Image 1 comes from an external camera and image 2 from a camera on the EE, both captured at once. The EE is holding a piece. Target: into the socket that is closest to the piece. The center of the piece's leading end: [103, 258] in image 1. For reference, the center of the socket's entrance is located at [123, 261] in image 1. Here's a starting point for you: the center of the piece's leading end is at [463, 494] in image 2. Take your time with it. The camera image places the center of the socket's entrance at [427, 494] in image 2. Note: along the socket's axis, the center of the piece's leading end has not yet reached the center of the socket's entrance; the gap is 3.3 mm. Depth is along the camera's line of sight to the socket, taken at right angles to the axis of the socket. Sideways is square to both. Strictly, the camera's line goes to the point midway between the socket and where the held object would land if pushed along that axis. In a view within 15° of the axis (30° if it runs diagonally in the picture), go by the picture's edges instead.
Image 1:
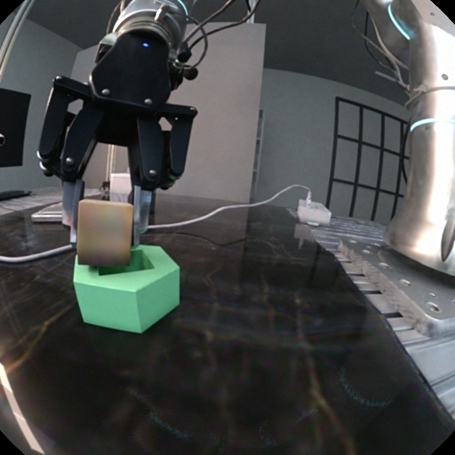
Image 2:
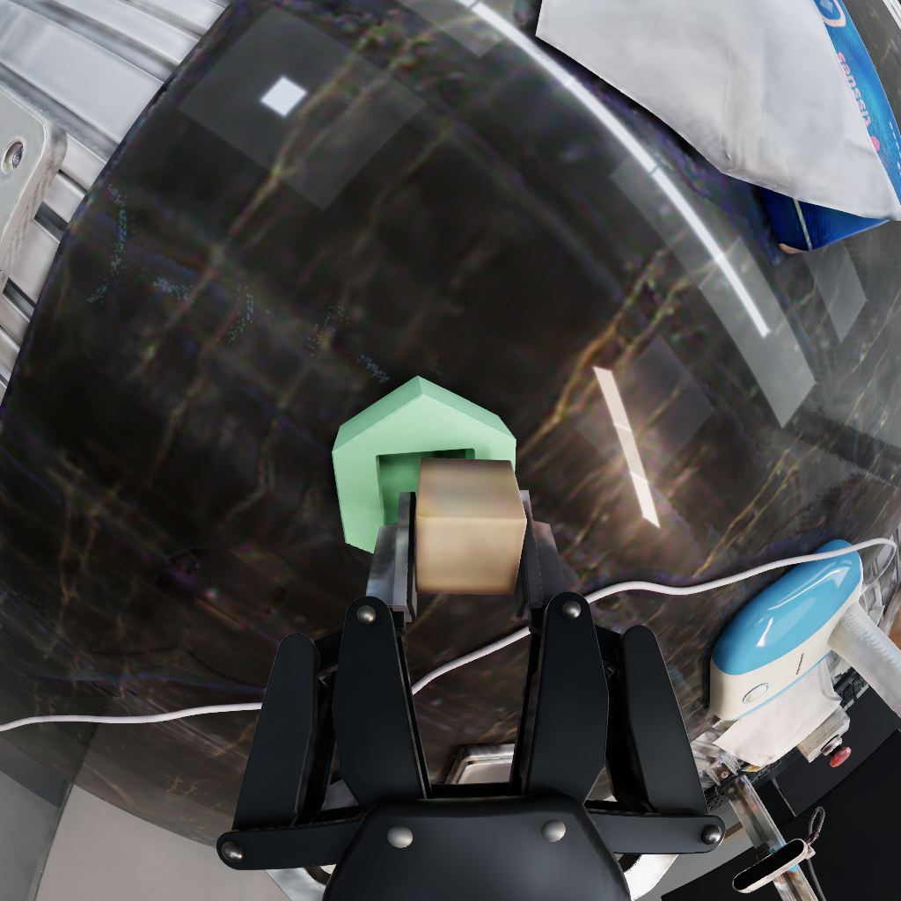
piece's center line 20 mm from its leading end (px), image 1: [104, 225]
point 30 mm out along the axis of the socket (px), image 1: [121, 213]
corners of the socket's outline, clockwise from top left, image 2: [375, 455], [474, 447], [474, 529], [383, 537]
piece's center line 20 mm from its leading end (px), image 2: [466, 530]
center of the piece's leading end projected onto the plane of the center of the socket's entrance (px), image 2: [462, 490]
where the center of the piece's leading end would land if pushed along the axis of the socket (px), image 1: [104, 263]
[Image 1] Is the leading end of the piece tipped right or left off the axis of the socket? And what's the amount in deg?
6° left
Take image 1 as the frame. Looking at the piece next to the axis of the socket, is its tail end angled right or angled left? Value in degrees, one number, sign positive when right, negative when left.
6
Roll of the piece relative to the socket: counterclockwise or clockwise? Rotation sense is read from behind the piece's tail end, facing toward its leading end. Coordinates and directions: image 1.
clockwise
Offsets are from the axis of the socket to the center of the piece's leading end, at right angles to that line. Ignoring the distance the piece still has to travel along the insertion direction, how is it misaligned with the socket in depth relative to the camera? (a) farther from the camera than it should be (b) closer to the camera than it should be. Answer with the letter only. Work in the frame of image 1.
b
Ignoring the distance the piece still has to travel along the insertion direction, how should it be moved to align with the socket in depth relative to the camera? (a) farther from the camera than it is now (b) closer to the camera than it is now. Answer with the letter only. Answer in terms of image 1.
a
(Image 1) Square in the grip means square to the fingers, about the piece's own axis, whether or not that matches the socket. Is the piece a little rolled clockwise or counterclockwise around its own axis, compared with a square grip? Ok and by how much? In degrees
3° clockwise
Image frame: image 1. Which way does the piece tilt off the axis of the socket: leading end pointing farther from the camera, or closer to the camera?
closer
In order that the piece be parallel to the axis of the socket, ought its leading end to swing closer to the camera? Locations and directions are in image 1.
no
